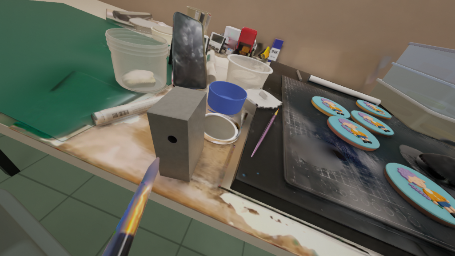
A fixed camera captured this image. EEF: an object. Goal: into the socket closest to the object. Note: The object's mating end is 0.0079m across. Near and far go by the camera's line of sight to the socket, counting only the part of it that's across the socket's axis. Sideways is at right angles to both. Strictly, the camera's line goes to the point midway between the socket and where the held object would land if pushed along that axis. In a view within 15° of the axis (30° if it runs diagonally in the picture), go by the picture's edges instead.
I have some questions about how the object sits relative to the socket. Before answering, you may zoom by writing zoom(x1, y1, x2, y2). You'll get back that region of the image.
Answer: zoom(100, 100, 200, 200)
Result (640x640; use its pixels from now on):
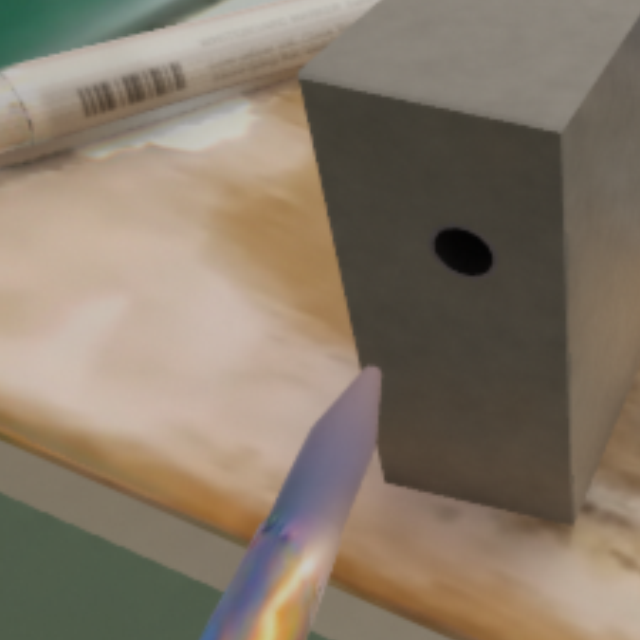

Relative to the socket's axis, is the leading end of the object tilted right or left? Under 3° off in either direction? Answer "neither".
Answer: left

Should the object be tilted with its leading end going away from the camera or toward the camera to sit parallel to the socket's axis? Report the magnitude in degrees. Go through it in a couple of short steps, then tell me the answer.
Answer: If it were straight, the object would be seen about 57° from end-on
It's seen about 47° from end-on
Its tail end leans 57 - 47 = 10° toward the camera, so its leading end points away from the camera
=> 10° toward

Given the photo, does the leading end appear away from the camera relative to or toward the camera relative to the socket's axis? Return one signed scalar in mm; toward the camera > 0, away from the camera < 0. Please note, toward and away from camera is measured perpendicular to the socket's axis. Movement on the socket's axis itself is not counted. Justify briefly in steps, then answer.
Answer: Leading end at (372, 372), socket at (463, 252)
Gap along the axis ≈ 28.0 mm
Pushed straight in, it lands at (480, 217)
Its miss has a component of 38.4 px toward the camera
Scale that way ≈ 5.02 px/mm
Offset = 38.4 / 5.02 = 7.6 mm
=> +7.6
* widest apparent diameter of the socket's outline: 63 px
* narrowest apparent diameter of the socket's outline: 41 px
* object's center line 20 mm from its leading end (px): (307, 521)
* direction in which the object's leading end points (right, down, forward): [-0.06, -0.55, 0.83]
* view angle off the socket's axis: 49°
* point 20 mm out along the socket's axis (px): (391, 357)
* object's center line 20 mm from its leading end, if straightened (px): (264, 526)
